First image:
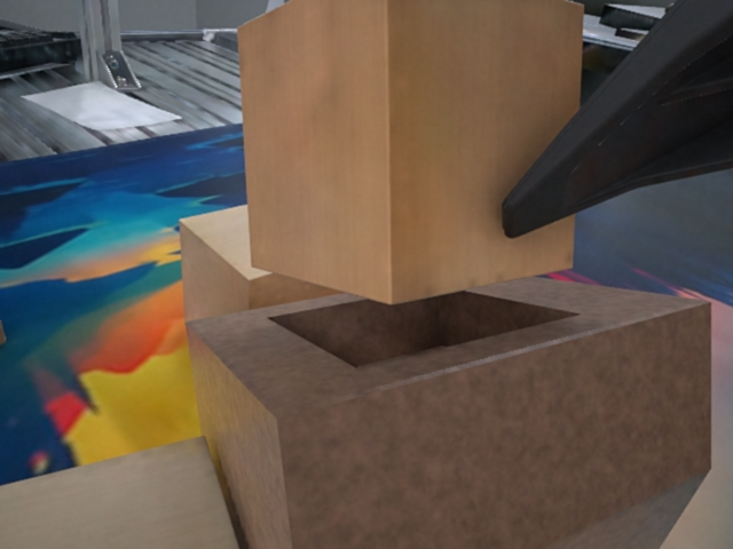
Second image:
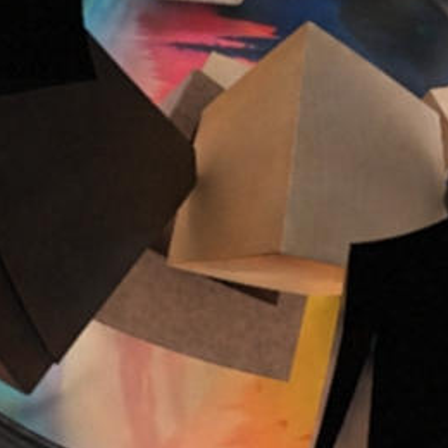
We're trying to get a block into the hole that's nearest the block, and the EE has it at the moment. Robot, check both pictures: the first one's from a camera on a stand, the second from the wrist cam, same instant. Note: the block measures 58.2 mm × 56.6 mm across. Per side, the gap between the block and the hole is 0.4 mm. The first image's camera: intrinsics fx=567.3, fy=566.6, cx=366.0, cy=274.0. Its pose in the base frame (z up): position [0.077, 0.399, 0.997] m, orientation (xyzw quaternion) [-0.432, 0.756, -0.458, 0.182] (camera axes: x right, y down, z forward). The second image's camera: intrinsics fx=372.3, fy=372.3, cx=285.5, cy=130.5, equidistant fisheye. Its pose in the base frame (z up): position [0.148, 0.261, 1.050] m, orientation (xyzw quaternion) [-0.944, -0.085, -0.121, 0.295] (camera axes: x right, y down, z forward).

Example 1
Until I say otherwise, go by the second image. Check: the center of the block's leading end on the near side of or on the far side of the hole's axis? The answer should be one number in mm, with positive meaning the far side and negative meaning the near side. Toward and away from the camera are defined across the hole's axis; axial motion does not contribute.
0.1
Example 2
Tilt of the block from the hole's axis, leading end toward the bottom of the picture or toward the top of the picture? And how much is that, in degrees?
0°
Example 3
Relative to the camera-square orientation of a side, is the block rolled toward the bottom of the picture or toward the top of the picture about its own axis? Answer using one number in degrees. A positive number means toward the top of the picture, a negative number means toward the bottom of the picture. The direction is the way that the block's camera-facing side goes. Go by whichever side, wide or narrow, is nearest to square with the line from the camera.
32
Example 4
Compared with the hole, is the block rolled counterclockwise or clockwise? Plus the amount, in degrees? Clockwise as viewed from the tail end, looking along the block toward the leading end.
Counterclockwise, 10°
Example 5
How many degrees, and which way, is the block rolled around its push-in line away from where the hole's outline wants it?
10° counterclockwise.
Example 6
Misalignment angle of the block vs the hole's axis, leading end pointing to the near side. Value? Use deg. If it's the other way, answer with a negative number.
-4
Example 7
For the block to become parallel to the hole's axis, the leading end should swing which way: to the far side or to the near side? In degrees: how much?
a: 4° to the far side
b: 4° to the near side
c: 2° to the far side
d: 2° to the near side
b
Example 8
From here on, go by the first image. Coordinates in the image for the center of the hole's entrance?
[408, 316]
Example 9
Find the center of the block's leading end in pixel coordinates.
[404, 268]
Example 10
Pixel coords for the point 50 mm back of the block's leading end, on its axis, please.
[402, 59]
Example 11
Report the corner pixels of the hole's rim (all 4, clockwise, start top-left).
[266, 317], [438, 285], [581, 314], [357, 369]
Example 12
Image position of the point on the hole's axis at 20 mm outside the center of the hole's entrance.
[402, 238]
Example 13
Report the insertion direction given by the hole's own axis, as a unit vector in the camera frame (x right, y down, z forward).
[0.09, 0.98, 0.15]
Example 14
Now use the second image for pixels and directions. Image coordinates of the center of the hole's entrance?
[237, 212]
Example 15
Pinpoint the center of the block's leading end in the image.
[257, 207]
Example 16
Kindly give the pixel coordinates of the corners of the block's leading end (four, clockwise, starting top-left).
[202, 109], [322, 164], [310, 295], [166, 264]
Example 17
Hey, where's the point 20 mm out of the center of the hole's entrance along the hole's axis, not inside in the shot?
[269, 202]
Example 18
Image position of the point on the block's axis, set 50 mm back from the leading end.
[360, 172]
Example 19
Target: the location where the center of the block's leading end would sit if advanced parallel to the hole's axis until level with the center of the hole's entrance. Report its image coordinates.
[237, 213]
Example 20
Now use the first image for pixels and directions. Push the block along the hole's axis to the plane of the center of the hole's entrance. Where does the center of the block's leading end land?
[408, 316]
